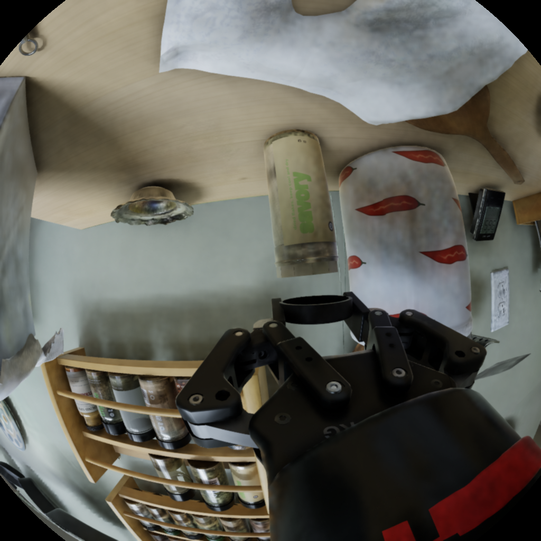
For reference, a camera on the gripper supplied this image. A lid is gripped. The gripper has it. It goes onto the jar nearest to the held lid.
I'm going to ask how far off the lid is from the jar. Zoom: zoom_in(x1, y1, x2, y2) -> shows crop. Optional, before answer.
zoom_in(270, 200, 420, 350)
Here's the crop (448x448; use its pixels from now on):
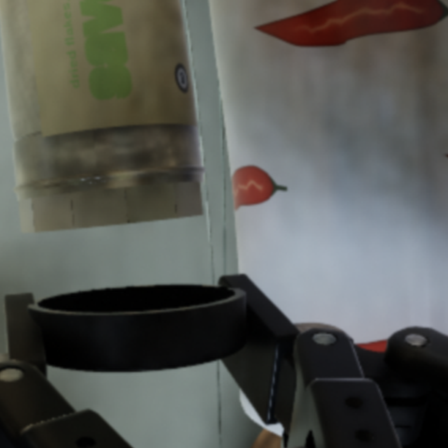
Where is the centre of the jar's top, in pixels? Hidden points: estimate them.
(113, 223)
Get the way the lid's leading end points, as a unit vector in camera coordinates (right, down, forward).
[-0.06, -1.00, 0.01]
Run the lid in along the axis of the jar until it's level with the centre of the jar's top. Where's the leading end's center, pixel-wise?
(129, 222)
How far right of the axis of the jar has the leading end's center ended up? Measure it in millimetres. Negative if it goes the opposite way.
+4
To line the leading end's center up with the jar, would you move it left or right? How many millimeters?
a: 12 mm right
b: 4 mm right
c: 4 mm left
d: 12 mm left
c
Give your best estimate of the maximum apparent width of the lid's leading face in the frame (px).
218 px
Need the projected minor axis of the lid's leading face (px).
28 px
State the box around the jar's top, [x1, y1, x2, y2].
[23, 214, 204, 232]
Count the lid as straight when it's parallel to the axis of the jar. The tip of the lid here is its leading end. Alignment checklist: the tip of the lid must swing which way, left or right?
left
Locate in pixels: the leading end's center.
(136, 297)
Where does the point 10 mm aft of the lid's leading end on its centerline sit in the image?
(138, 340)
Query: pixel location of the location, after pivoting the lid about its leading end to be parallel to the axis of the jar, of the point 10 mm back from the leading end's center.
(139, 340)
